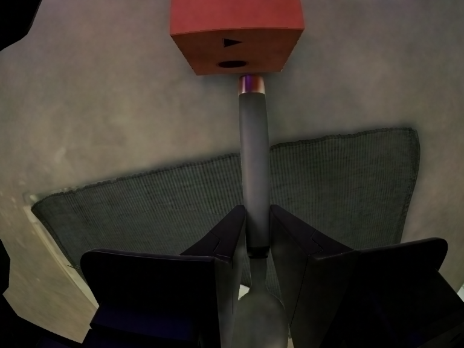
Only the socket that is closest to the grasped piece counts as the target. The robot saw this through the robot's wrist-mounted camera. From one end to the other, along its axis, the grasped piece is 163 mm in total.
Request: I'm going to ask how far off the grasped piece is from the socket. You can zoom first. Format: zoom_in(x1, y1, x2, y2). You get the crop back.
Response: zoom_in(180, 50, 310, 180)
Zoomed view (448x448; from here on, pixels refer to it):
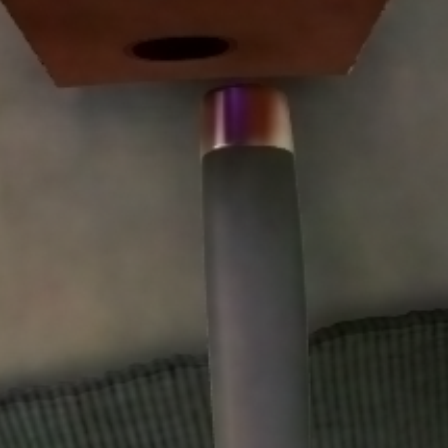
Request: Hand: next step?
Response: Tilt the grasped piece's tail end 19° farther from the camera, pivoting on its leading end. Shift the grasped piece 10.0 mm left. Then push it straight in.
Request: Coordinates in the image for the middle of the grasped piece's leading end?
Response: [243, 97]
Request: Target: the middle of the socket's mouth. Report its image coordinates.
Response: [180, 48]
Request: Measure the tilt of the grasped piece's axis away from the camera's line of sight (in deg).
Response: 55°
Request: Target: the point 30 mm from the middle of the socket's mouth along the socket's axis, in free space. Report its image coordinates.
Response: [189, 222]
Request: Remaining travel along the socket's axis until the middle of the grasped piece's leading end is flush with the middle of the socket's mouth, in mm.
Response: 9.4 mm
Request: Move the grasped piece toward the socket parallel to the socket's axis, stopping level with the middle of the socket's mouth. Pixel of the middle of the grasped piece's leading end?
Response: [240, 45]
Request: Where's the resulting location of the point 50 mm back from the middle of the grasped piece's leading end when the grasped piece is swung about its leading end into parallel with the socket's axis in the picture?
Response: [257, 399]
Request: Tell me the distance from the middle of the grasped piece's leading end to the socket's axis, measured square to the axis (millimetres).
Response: 10.0 mm
